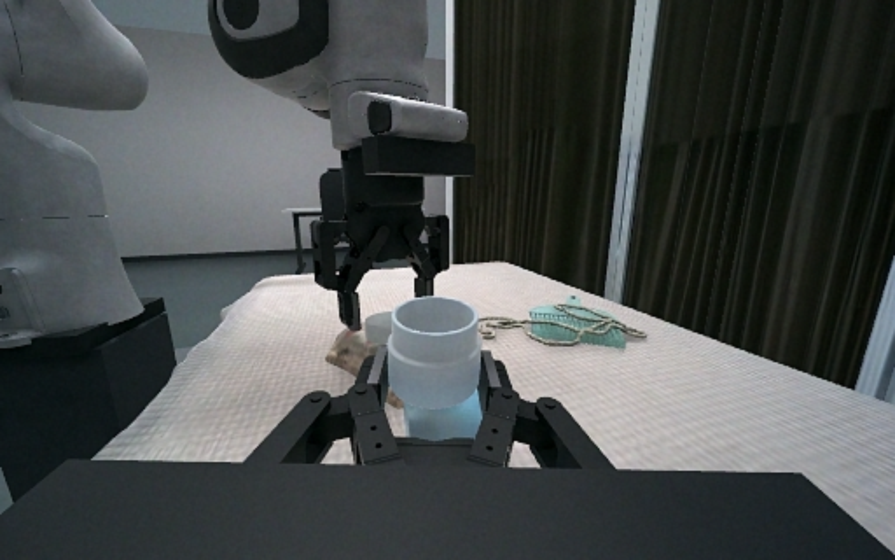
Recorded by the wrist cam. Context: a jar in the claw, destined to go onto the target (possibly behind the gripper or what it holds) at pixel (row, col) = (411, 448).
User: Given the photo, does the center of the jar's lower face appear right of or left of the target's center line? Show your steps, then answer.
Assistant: Lower end at (434, 379), target at (448, 411)
Gap along the axis ≈ 28.4 mm
Pushed straight on, it lands at (434, 423)
Its miss has a component of 13.7 px left
Scale that way ≈ 1.68 px/mm
Offset = 13.7 / 1.68 = 8.2 mm
Answer: left

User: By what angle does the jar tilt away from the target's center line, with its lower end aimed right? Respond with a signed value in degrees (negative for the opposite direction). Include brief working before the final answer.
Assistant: Lower end at (434, 379)
30 mm back along its center line: (434, 331)
If it were straight, that would be at (433, 328)
The difference has a component of 1.8 px right
At about 1.87 px/mm, that's 1.8 / 1.87 = 1.0 mm
Its tail end leans asin(1.0 / 30) = 2° that way, so its lower end points left
Answer: -2

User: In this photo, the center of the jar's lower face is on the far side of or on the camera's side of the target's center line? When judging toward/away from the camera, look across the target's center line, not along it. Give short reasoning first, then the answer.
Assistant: Lower end at (434, 379), target at (448, 411)
Gap along the axis ≈ 28.4 mm
Pushed straight on, it lands at (434, 423)
Its miss has a component of 12.6 px towards the camera
Scale that way ≈ 1.01 px/mm
Offset = 12.6 / 1.01 = 12.5 mm
Answer: camera's side

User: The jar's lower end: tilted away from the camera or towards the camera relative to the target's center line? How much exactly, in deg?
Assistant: 8 degrees away

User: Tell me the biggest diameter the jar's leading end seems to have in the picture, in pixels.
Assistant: 90

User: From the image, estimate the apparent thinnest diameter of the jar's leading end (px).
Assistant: 55

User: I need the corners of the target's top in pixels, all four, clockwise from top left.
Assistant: (403, 394), (477, 386), (501, 430), (410, 442)

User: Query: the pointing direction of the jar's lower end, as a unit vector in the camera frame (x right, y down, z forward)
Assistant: [-0.03, 0.93, 0.36]

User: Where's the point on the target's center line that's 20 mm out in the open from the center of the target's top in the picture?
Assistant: (448, 381)
